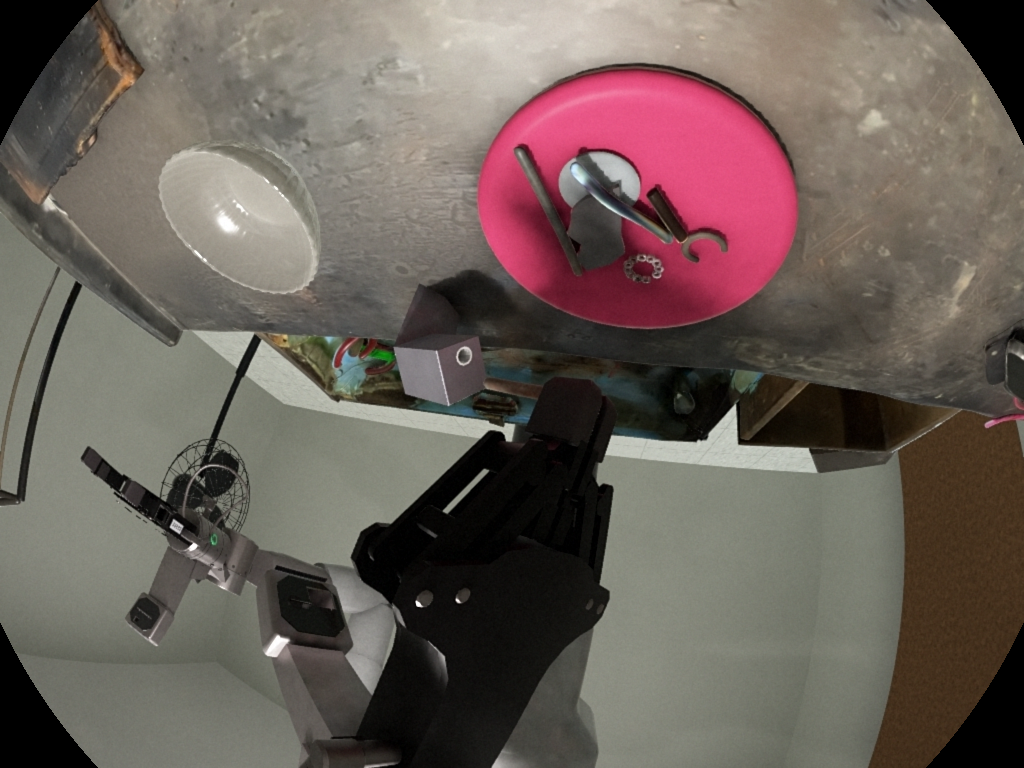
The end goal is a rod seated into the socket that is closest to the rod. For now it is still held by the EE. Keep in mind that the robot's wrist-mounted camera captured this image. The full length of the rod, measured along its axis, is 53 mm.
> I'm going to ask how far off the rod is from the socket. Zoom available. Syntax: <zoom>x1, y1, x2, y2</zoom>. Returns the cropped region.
<zoom>440, 300, 570, 430</zoom>
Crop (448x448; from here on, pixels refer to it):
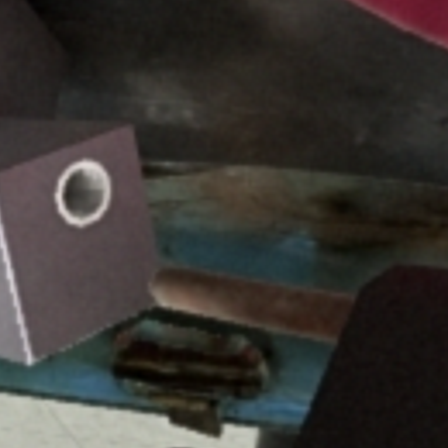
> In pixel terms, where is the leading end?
(157, 283)
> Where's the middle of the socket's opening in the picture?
(83, 193)
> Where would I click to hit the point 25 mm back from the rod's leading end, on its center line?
(317, 311)
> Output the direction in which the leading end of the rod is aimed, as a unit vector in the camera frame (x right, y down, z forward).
[-0.70, -0.12, 0.70]
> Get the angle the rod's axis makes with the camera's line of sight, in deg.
41 deg
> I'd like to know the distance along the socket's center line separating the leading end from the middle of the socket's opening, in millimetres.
16.8 mm
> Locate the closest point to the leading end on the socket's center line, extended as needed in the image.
(173, 202)
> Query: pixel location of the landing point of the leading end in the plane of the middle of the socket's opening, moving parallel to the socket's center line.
(68, 268)
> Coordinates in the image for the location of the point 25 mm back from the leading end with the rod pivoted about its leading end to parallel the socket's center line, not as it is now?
(318, 311)
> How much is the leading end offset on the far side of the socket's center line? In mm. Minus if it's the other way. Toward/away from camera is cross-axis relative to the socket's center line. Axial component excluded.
-0.7
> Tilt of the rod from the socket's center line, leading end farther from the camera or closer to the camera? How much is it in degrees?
0 deg
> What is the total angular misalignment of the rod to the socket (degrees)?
0 deg
